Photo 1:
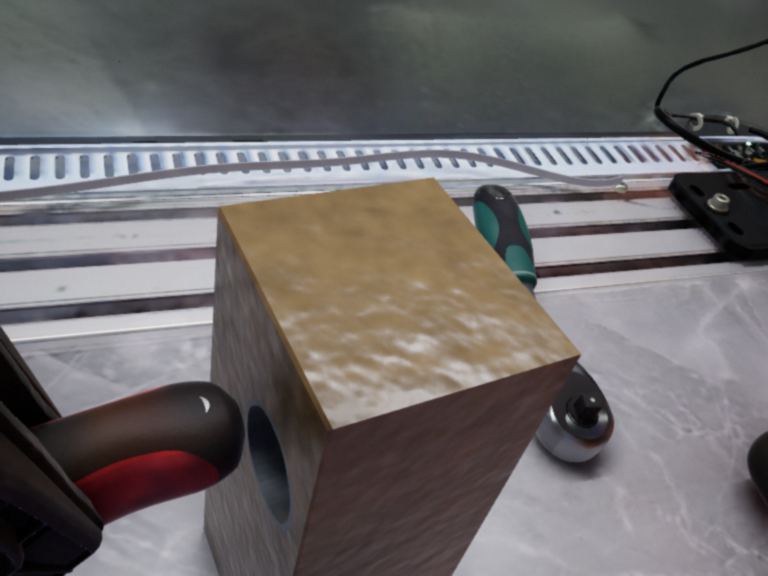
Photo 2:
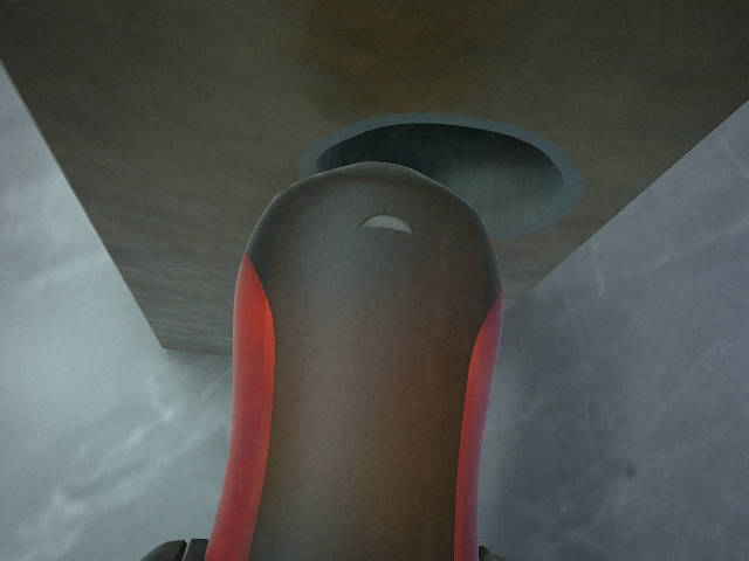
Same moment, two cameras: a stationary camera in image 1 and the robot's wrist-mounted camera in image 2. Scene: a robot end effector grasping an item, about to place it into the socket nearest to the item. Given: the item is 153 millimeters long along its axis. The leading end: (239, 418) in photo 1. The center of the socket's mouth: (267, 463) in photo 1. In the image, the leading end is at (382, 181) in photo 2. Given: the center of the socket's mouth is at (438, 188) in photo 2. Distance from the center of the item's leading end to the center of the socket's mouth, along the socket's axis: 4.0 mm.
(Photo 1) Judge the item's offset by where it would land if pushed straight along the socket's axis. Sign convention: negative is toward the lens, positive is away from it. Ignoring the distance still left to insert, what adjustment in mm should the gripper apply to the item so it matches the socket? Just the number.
4
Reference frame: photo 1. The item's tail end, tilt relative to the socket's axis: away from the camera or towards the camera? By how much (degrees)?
Away, 5°
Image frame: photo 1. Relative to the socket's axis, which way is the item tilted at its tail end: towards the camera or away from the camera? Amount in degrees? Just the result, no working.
Away, 5°
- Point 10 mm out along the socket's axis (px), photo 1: (216, 479)
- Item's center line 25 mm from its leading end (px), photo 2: (346, 510)
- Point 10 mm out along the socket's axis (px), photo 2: (430, 293)
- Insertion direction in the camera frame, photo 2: [0.10, -0.95, 0.31]
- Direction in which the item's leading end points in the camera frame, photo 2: [0.10, -0.97, 0.21]
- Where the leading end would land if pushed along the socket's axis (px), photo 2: (386, 135)
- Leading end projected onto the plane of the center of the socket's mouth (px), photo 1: (260, 412)
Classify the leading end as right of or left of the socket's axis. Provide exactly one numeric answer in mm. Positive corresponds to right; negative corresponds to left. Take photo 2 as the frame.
-5
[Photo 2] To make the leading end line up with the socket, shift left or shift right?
Right
